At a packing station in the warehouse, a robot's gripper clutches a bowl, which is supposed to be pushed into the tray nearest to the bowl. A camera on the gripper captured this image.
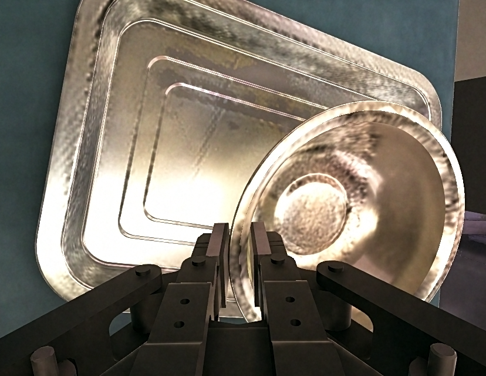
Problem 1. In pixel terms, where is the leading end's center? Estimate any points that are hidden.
[311, 214]

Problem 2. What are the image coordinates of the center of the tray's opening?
[278, 176]

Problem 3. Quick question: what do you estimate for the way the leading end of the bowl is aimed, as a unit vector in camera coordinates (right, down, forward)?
[-0.29, -0.22, 0.93]

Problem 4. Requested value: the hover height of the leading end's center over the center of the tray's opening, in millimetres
14 mm

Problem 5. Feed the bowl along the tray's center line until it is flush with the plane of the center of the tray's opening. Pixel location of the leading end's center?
[299, 210]

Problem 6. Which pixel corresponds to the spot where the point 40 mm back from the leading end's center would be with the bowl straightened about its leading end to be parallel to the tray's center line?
[358, 231]

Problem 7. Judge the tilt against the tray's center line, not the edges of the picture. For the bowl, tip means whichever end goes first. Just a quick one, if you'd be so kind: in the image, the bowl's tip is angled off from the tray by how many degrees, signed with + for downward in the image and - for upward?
-6°

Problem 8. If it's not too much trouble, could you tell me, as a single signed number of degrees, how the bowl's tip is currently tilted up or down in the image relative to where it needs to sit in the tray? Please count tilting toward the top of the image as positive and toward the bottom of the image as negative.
+6°

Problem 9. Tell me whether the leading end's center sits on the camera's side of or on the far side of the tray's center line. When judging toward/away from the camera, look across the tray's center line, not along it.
Far side

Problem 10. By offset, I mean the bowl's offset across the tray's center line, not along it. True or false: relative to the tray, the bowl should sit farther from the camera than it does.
False

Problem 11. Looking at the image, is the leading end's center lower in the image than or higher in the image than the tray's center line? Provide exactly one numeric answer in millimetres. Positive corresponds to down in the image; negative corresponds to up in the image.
+17

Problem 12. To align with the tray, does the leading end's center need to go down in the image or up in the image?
Up
